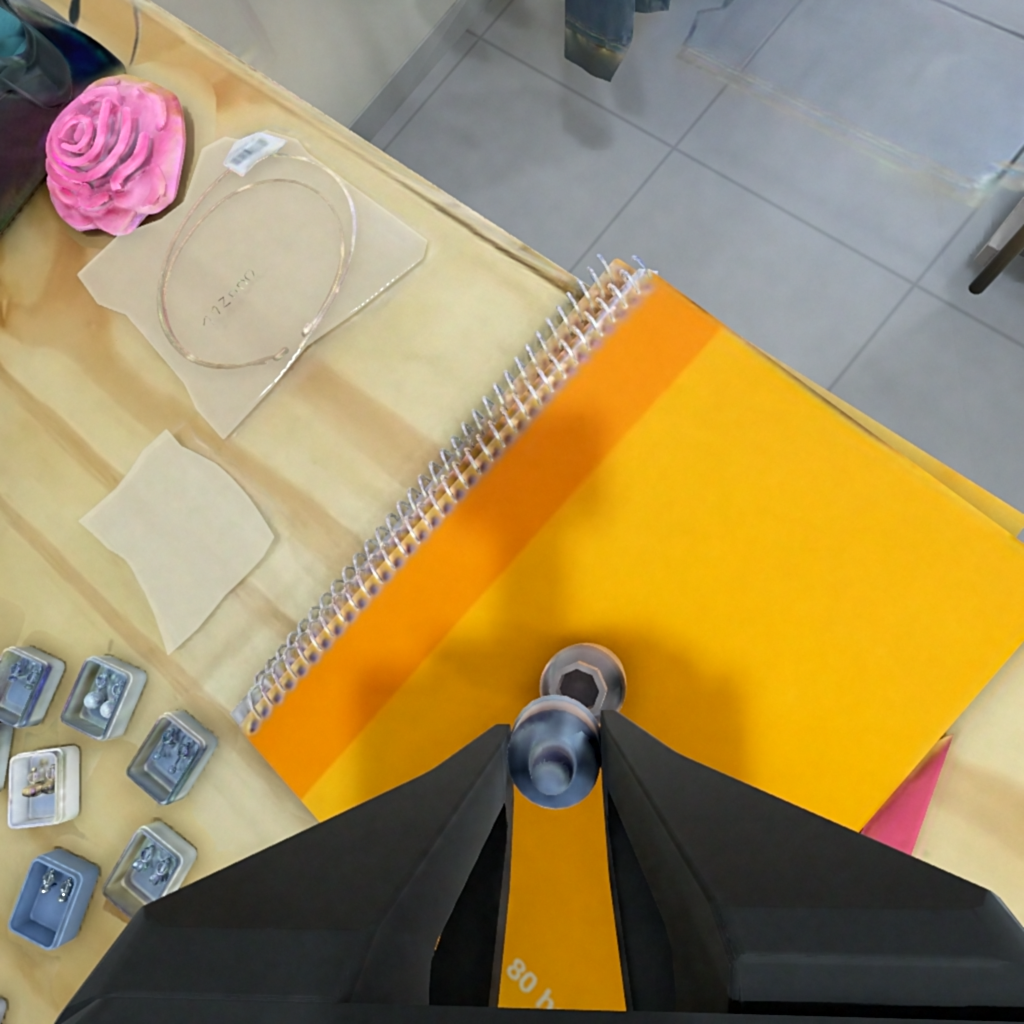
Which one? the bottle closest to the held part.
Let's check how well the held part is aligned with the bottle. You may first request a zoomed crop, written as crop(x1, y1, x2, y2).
crop(440, 620, 640, 820)
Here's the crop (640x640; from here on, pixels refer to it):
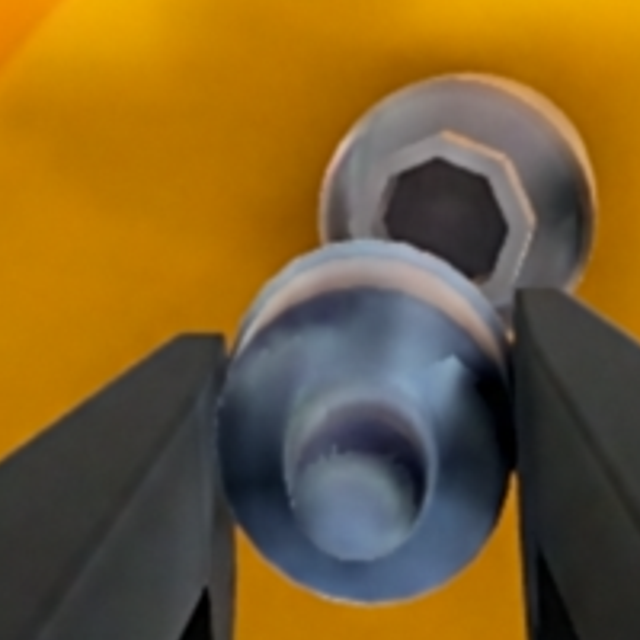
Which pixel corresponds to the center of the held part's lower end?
[375, 392]
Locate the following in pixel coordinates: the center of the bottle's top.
[439, 227]
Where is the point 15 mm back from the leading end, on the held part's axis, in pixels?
[365, 459]
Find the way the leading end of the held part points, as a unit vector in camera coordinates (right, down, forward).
[0.10, 0.13, 0.99]
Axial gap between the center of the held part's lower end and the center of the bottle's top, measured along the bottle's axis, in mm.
Unclear from nearly end-on: probably 25 to 41 mm. A side view would settle it.
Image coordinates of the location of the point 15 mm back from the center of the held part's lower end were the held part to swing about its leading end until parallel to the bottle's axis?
[340, 438]
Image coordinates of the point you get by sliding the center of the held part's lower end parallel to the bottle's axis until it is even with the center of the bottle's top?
[423, 329]
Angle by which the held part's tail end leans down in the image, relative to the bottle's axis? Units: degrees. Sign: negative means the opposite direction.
3.6
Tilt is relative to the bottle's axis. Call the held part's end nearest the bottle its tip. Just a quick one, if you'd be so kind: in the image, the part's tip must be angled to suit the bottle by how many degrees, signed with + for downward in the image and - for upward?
+3.6°
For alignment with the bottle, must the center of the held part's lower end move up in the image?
Yes
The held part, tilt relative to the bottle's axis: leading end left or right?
Left
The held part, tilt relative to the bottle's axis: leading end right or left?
Left
